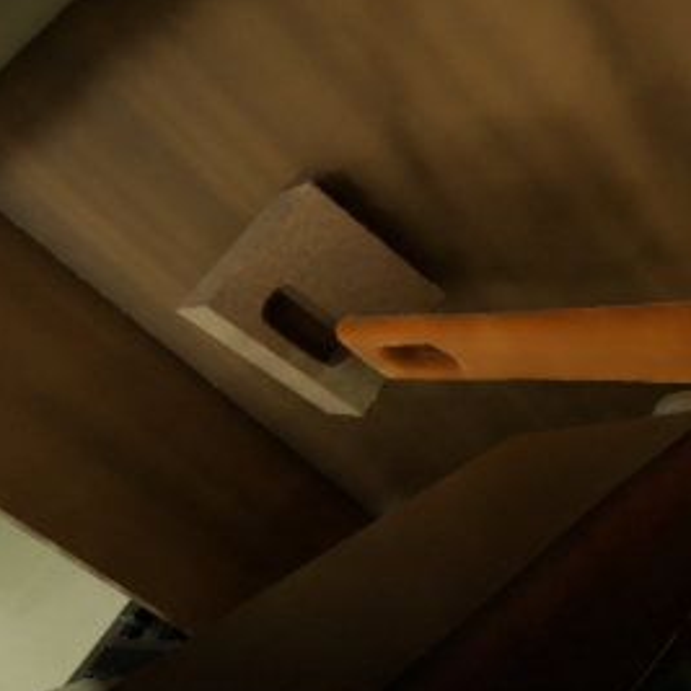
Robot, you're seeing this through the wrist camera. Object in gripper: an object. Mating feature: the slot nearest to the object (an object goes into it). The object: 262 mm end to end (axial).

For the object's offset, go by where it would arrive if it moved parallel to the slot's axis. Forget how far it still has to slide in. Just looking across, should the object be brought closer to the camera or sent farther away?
closer
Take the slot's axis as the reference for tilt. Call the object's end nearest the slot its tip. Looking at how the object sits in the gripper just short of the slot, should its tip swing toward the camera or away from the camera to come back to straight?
Its tip should swing 3.6° away from the camera.
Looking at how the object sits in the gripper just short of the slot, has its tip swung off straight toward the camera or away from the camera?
Its tip has swung 3.6° toward the camera.
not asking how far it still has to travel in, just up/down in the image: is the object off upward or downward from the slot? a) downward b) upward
a
